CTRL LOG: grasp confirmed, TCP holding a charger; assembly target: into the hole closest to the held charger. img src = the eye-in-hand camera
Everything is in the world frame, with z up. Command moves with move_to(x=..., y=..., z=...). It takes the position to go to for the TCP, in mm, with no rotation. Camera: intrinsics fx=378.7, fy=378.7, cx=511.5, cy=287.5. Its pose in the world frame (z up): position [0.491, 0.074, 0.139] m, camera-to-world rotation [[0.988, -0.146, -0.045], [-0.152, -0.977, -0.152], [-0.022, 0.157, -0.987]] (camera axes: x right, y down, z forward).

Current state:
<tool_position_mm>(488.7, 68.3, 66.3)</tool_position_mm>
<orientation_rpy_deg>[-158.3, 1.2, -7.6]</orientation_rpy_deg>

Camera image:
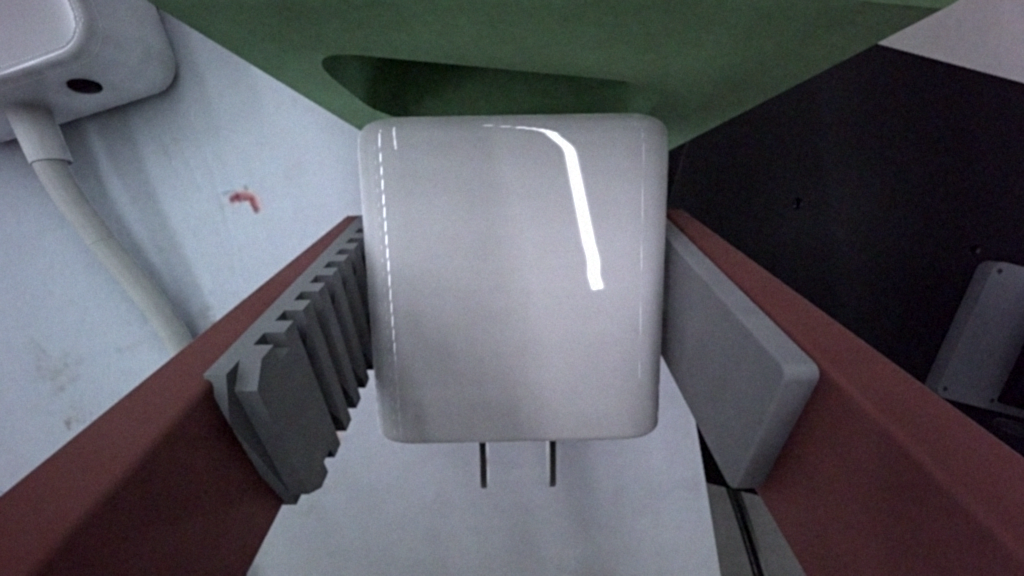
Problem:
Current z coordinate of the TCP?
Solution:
66.3
